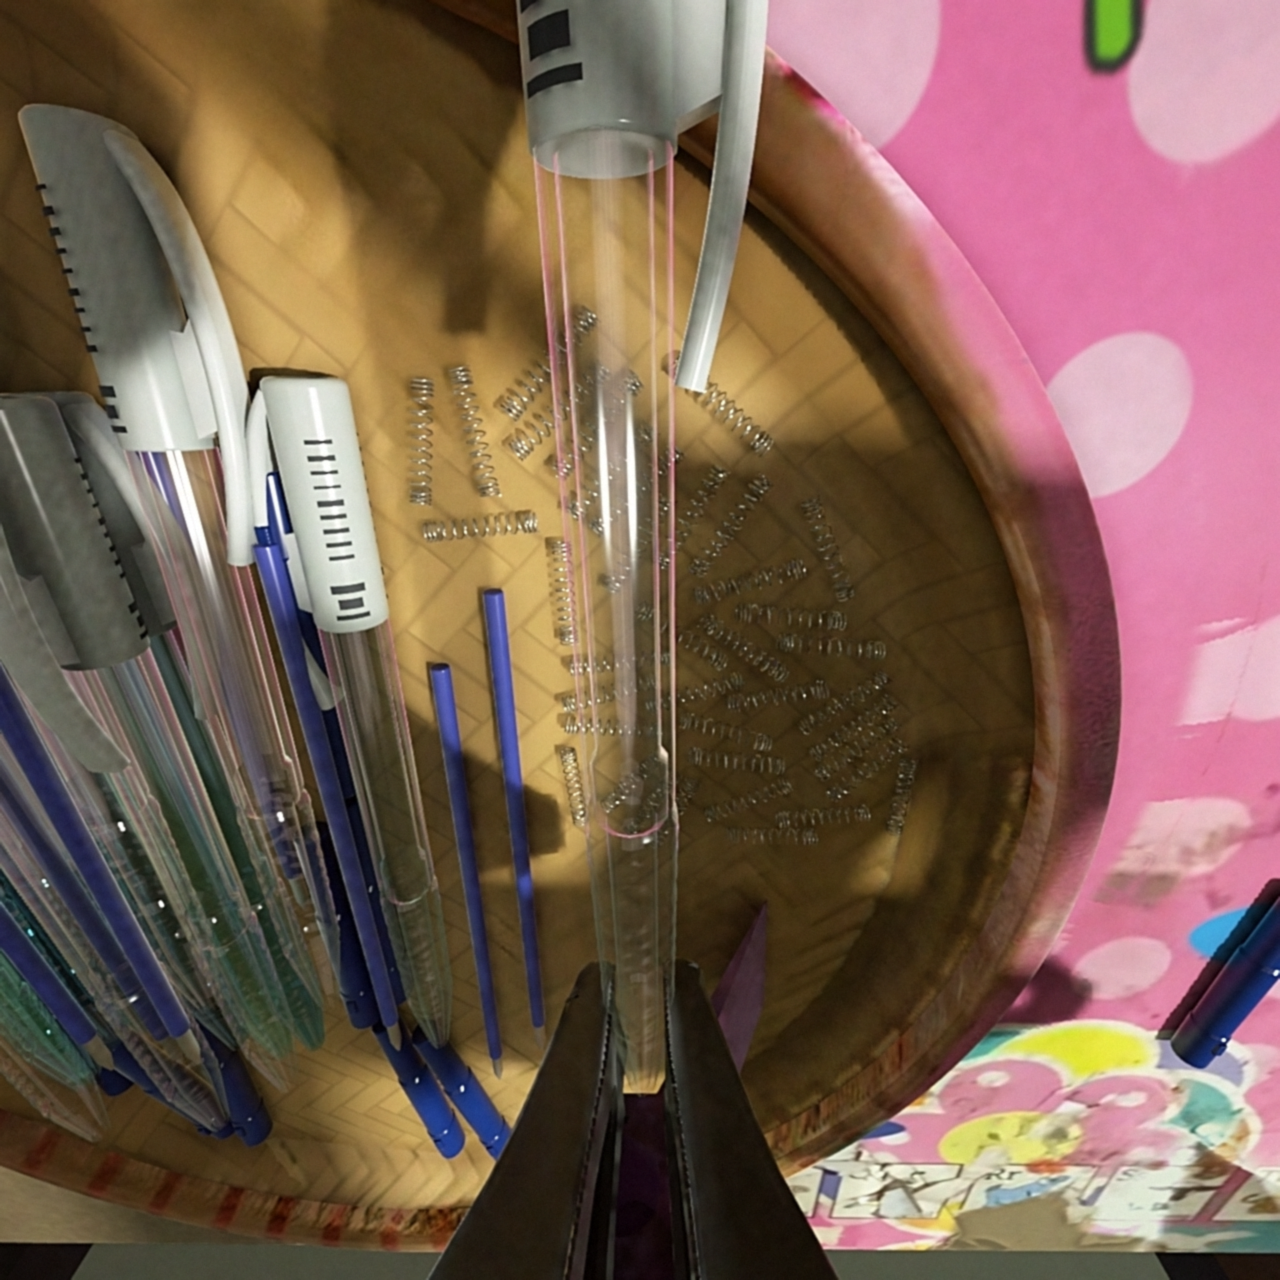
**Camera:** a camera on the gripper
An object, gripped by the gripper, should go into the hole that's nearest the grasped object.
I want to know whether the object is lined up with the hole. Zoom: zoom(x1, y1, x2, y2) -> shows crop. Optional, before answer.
zoom(450, 860, 870, 1280)
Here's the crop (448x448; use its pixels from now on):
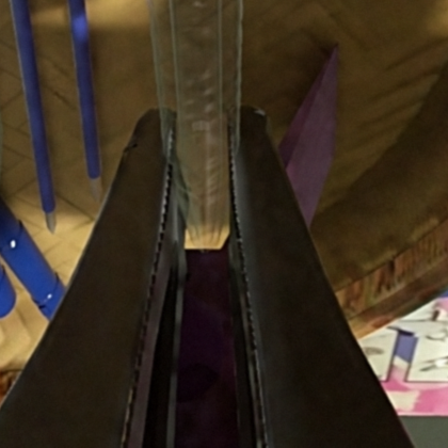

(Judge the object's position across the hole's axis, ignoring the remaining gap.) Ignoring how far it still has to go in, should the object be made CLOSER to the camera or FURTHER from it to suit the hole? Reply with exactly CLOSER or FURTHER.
CLOSER

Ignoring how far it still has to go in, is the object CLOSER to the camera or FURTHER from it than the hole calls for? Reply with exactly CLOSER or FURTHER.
FURTHER

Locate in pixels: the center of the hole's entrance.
[184, 345]

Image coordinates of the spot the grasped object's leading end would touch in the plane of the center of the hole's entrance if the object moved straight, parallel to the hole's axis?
[208, 263]

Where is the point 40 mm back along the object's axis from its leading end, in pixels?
[198, 24]

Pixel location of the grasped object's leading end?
[205, 236]

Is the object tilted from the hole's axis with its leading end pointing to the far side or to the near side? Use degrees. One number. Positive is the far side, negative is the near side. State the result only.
-1

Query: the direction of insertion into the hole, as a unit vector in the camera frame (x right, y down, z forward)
[0.08, 0.90, 0.43]

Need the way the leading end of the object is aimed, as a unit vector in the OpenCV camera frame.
[0.02, 0.91, 0.41]

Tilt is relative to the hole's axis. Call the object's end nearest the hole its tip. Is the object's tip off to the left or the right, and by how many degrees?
The left, 3°

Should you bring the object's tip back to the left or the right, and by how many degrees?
The right, 3°

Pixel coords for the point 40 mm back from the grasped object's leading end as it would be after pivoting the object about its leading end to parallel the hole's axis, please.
[178, 33]
